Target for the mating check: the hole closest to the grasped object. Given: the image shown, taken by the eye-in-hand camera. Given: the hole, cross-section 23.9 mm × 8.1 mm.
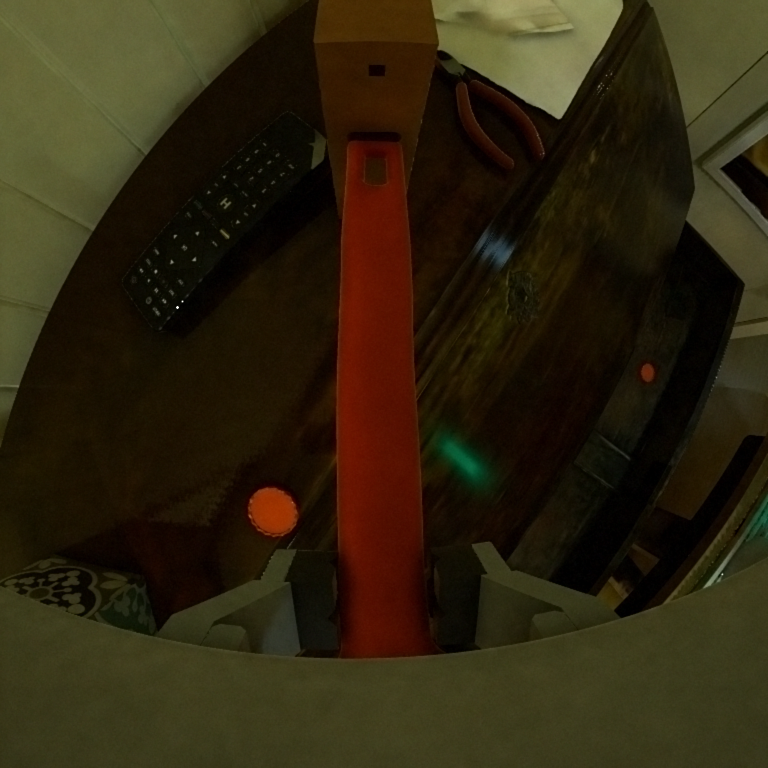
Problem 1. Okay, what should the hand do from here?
Tilt the grasped object's rear end 22° away from the viewer, pivoting on its leading end. Move the grasped object 4.4 mm away from the viewer. Then push it straight in.
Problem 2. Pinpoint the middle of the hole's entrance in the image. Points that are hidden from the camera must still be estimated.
[374, 137]
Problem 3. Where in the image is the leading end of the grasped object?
[374, 144]
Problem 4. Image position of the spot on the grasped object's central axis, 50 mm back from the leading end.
[376, 222]
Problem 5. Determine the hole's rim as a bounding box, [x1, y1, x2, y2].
[346, 131, 401, 142]
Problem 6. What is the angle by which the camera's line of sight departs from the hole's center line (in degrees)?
53°
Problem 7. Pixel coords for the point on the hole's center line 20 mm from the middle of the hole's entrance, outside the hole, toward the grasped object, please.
[374, 174]
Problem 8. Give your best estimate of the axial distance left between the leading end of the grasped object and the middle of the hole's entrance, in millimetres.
7.7 mm
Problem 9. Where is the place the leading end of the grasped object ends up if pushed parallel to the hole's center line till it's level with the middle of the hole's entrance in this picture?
[374, 131]
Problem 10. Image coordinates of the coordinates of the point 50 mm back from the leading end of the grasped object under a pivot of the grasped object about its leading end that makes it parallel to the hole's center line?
[377, 252]
